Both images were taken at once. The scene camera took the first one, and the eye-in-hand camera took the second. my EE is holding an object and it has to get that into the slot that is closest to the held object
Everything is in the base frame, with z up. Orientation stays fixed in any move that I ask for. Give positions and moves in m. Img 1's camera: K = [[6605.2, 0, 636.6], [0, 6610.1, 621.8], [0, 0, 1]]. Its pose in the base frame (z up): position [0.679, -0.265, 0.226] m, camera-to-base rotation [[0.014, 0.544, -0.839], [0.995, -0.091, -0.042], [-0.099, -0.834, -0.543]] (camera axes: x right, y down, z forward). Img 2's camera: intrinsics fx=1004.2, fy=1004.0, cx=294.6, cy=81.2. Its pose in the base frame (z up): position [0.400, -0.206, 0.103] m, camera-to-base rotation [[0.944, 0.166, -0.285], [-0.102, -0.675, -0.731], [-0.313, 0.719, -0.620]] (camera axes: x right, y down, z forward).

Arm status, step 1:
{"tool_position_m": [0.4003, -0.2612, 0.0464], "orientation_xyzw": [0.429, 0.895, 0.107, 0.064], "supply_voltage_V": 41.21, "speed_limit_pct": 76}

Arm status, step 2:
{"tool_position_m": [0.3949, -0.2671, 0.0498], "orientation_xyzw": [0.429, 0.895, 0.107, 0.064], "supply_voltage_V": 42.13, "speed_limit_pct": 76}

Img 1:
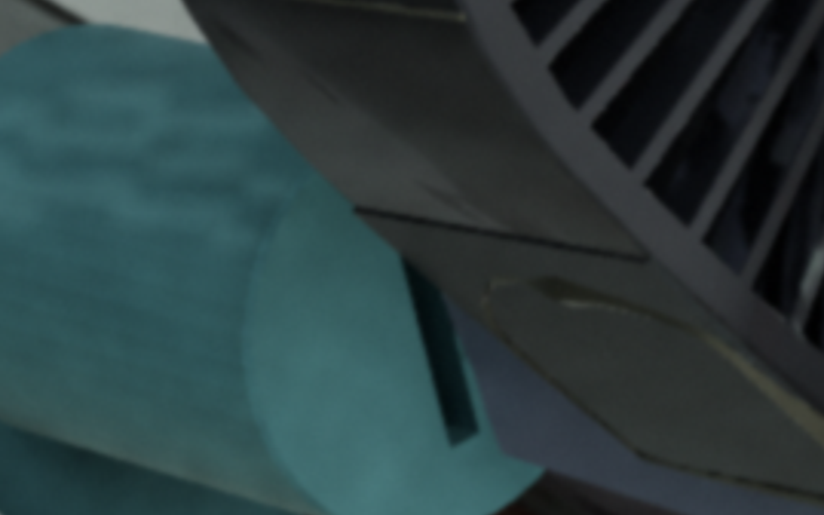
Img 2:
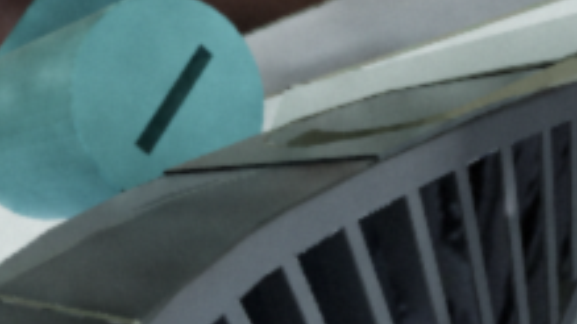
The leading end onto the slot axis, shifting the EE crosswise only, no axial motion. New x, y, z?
[0.3913, -0.2615, 0.0460]
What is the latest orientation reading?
[0.429, 0.895, 0.107, 0.064]
